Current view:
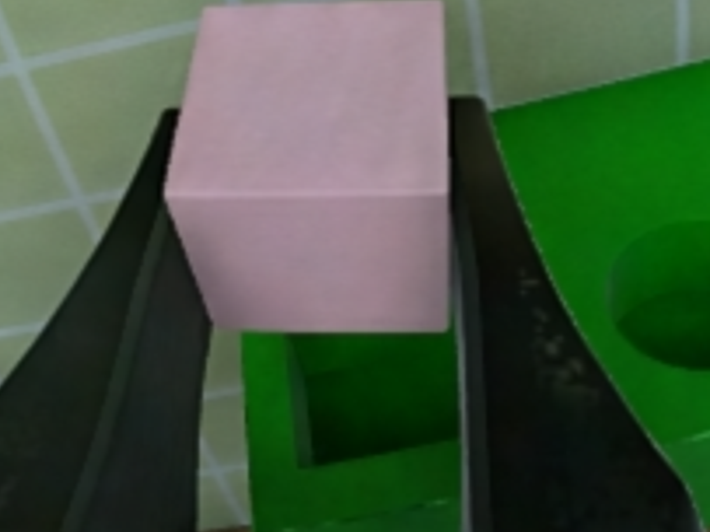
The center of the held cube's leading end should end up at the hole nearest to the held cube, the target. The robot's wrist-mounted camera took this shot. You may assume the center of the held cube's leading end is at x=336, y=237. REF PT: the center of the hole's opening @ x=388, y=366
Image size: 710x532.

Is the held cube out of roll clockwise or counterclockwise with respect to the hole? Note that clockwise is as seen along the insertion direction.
clockwise
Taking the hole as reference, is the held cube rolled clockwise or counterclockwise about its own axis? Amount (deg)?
clockwise, 11 degrees
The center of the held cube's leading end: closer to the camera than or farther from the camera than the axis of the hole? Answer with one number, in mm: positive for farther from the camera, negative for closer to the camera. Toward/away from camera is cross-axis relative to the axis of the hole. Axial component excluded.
3
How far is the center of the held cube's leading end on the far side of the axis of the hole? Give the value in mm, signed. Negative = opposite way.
3
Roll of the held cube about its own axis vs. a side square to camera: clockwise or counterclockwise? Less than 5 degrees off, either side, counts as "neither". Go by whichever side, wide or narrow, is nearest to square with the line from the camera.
clockwise
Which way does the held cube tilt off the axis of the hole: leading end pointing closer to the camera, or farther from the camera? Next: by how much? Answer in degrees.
farther, 10 degrees
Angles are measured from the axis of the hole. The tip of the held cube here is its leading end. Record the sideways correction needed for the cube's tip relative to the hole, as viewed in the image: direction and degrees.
Right, 3°
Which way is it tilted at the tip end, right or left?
left
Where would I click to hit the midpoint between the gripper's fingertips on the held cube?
x=328, y=147
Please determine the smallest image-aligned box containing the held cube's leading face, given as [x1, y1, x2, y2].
[214, 150, 449, 333]
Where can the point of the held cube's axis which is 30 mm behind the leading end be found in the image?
x=316, y=111
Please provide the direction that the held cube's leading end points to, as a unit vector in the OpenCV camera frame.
[0.11, 0.70, 0.71]
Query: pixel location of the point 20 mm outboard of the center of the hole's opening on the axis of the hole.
x=370, y=295
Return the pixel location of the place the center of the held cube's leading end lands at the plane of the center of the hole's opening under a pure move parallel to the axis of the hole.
x=368, y=358
